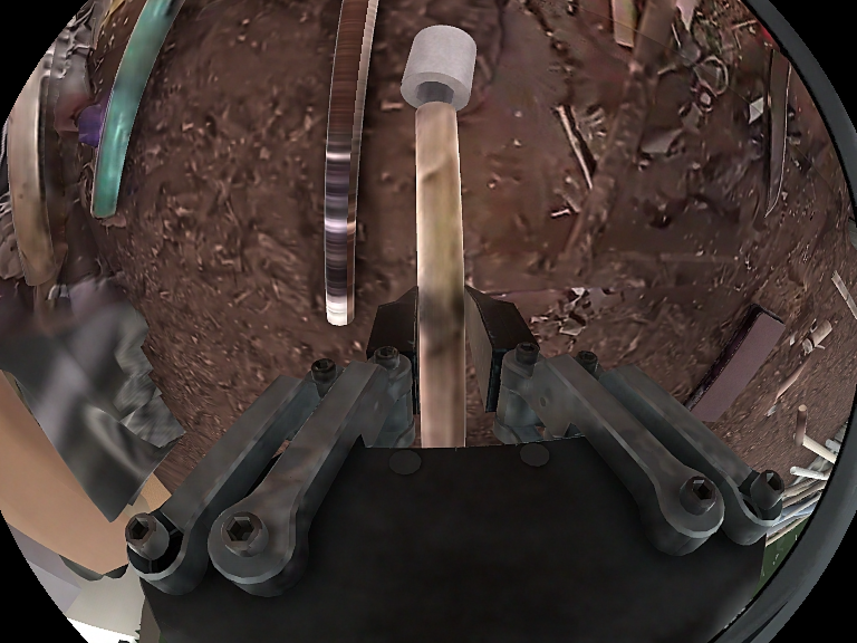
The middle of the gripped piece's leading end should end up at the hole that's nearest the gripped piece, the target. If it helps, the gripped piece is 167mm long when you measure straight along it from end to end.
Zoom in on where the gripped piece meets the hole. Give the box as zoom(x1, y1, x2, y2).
zoom(350, 40, 530, 220)
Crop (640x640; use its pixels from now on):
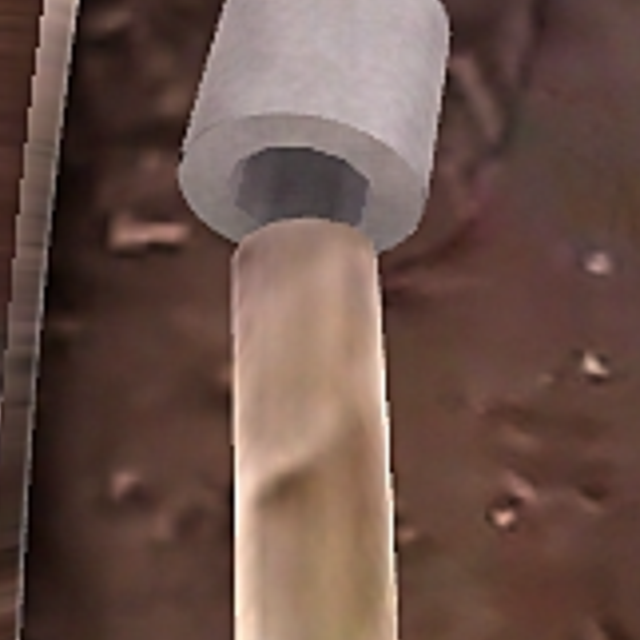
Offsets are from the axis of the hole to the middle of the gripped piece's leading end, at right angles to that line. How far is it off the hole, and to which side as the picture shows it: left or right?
2 mm to the right
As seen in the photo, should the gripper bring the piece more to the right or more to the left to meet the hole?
It should bring it more to the left.
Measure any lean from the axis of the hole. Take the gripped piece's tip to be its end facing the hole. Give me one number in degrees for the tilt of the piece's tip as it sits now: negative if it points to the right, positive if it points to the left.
+10°
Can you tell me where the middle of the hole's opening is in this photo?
[300, 192]
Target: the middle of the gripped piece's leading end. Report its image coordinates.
[305, 258]
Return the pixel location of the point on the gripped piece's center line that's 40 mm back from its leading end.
[314, 532]
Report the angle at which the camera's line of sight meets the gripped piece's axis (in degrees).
54°
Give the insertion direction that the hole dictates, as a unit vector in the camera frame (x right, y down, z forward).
[0.15, -0.99, -0.01]
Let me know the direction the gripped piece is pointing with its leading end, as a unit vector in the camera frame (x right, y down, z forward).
[-0.02, -1.00, -0.02]
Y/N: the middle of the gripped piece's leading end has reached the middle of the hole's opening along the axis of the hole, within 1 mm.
no
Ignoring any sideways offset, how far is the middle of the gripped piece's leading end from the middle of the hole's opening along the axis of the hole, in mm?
11 mm
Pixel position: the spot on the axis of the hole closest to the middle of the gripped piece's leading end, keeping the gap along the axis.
[287, 255]
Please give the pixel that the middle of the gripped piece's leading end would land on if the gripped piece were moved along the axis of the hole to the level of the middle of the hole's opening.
[317, 195]
